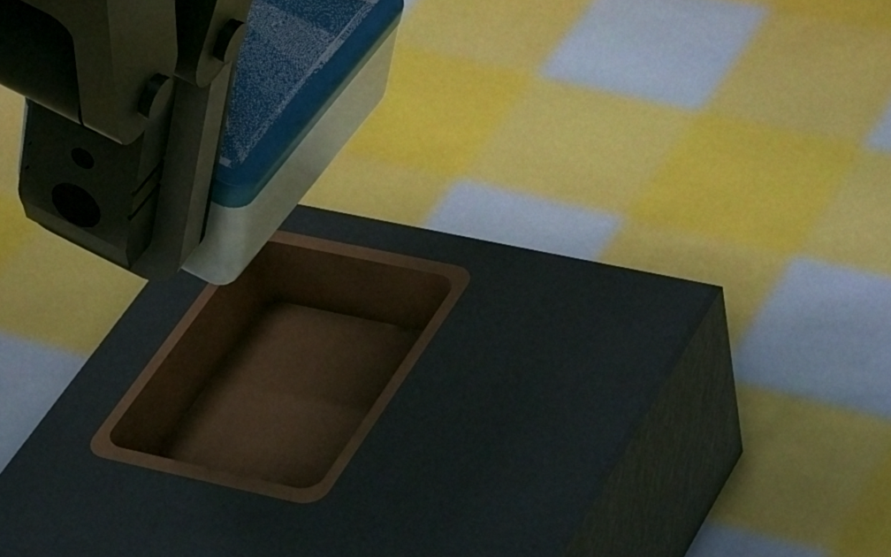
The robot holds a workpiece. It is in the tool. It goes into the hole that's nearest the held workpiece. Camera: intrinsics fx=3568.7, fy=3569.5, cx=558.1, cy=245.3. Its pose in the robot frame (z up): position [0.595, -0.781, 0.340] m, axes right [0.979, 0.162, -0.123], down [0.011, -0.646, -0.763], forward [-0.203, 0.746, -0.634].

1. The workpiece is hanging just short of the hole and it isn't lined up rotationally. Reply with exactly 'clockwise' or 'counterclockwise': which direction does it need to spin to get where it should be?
counterclockwise
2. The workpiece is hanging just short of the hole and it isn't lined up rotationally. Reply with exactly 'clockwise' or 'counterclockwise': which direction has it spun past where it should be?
clockwise
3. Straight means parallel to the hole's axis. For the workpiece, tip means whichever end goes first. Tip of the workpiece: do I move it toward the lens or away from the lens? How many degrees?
Toward the lens, 11°
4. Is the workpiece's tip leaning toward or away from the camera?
It's leaning away from the camera.
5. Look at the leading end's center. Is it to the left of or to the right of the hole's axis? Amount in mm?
3.6 mm left
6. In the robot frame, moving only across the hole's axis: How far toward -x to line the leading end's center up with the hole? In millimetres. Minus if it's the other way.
-2.7
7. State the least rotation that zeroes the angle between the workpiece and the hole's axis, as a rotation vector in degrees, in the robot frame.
[-4, -18, 0]
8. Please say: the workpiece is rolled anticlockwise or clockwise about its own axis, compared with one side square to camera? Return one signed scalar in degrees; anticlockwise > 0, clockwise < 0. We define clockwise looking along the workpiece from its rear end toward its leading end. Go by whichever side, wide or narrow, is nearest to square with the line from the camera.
-24
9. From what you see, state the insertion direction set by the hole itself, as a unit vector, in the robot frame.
[0.00, 0.00, -1.00]
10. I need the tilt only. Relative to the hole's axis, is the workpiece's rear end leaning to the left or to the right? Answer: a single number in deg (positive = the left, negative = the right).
-15
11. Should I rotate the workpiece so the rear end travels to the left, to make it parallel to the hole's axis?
Yes
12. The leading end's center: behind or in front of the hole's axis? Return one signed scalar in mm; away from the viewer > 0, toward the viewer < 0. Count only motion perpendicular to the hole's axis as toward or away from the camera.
-1.7
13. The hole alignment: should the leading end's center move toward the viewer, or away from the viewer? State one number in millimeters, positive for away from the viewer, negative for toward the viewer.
1.7
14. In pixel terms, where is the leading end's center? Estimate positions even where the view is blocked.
(204, 144)
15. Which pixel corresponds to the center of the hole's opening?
(283, 359)
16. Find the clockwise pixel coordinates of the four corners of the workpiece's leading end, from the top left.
(184, 0), (387, 99), (225, 298), (11, 191)
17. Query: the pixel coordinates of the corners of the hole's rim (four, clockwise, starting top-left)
(255, 237), (459, 278), (314, 492), (101, 443)
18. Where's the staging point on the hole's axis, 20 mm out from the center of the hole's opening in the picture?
(256, 244)
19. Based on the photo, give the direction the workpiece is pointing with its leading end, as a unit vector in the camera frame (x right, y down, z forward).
[-0.18, 0.67, 0.72]
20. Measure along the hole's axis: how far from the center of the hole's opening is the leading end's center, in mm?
39.0 mm
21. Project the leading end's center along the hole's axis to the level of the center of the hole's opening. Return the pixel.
(258, 373)
